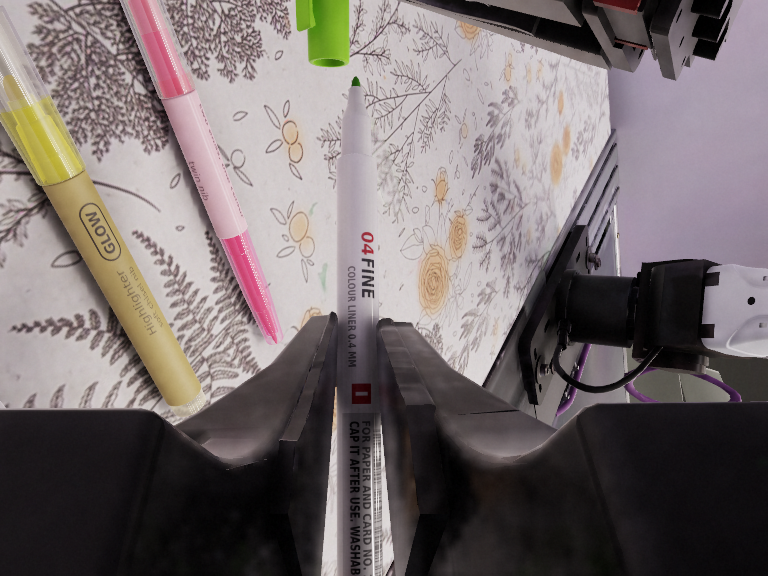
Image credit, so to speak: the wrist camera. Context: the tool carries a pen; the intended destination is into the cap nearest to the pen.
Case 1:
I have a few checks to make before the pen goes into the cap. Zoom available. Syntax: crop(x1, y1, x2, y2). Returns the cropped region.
crop(280, 30, 450, 200)
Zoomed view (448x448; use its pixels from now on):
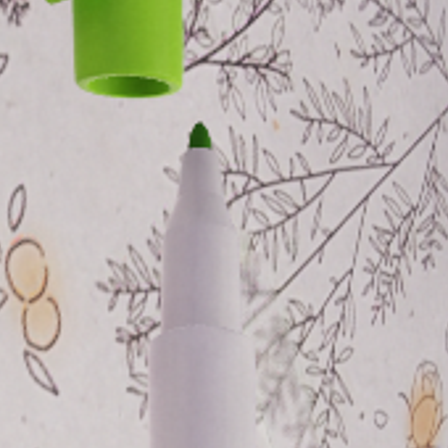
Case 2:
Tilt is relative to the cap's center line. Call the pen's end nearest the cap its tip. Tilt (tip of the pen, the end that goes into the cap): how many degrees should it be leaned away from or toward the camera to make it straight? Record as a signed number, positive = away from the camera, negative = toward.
-19°
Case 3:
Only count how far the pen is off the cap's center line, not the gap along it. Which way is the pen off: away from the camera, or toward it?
toward
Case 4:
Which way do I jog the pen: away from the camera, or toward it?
away
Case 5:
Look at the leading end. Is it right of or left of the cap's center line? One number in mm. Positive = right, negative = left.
7.1
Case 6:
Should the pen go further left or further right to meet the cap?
left
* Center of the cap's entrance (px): [128, 85]
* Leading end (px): [199, 122]
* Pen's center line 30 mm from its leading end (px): [202, 410]
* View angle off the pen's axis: 60°
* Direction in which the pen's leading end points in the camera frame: [-0.02, -0.98, 0.20]
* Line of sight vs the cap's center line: 78°
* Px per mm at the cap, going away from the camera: 2.2
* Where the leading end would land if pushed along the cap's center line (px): [199, 68]
